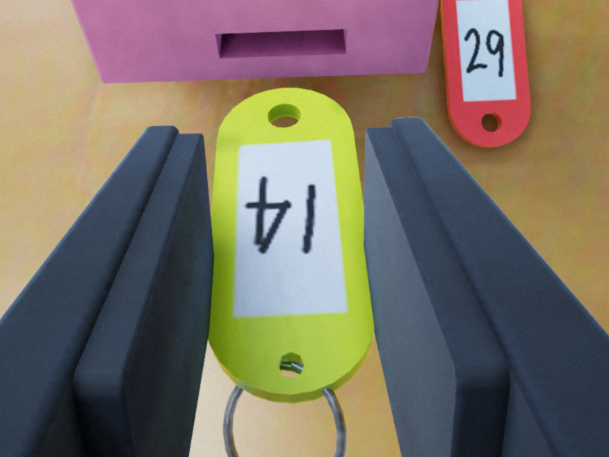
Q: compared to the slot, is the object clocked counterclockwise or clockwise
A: counterclockwise
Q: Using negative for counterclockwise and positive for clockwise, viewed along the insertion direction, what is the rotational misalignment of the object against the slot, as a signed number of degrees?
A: -1.7°
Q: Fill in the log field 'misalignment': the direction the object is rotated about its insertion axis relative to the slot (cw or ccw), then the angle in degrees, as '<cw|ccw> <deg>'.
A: ccw 1.7
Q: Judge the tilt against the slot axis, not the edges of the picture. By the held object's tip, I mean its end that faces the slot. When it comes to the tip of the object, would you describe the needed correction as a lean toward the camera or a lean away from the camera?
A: Toward
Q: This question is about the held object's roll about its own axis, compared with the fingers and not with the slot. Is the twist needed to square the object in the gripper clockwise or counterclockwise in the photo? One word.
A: clockwise
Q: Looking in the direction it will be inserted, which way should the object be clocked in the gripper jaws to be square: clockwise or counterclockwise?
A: Clockwise
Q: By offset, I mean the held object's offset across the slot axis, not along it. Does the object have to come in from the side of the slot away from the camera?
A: No
